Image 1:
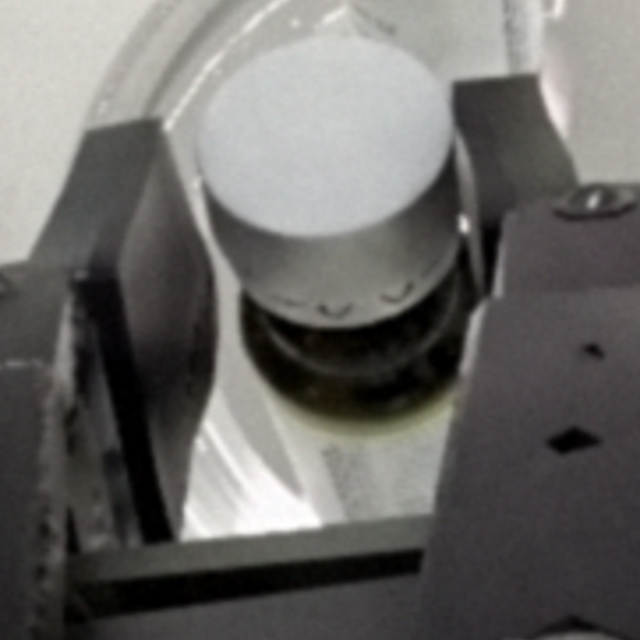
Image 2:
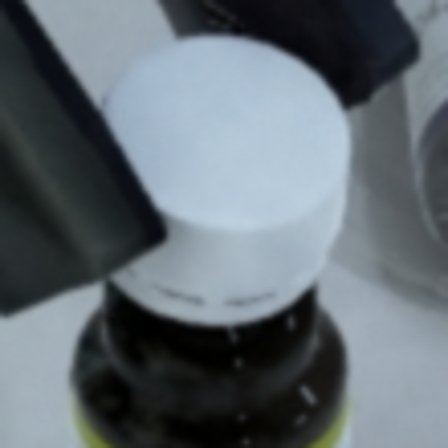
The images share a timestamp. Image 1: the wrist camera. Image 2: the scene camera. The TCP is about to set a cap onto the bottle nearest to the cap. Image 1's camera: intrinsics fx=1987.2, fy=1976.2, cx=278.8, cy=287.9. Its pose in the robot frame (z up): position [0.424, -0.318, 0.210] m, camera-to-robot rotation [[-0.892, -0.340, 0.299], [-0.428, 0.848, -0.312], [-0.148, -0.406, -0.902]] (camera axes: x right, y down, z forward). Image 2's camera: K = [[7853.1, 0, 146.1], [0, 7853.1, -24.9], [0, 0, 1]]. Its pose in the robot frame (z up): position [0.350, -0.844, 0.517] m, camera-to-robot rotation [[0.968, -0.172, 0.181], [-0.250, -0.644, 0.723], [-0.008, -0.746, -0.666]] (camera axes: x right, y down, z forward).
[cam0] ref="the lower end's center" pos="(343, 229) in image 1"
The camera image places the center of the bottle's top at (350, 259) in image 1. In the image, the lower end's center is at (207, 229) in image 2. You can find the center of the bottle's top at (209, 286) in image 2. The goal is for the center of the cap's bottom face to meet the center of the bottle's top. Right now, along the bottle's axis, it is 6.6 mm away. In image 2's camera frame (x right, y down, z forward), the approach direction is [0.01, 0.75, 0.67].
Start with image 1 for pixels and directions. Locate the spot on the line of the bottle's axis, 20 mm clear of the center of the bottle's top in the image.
(322, 155)

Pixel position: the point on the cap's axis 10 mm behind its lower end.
(329, 158)

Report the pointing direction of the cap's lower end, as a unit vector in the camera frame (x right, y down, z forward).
[0.15, 0.57, 0.81]

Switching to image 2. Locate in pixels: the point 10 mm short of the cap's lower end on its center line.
(221, 156)

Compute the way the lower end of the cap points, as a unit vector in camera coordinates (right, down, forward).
[-0.11, 0.64, 0.76]

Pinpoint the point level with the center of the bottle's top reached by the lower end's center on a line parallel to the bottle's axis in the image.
(207, 285)

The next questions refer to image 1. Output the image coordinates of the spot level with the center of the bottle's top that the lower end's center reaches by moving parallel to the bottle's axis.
(352, 261)

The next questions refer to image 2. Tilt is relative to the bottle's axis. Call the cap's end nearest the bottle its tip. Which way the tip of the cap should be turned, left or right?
It should be turned to the right.

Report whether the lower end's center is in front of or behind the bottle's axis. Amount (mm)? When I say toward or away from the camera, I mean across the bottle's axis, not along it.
0 mm

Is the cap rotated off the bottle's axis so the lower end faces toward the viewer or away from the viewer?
away

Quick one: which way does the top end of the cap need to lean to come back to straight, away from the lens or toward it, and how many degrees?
Away from the lens, 8.1°
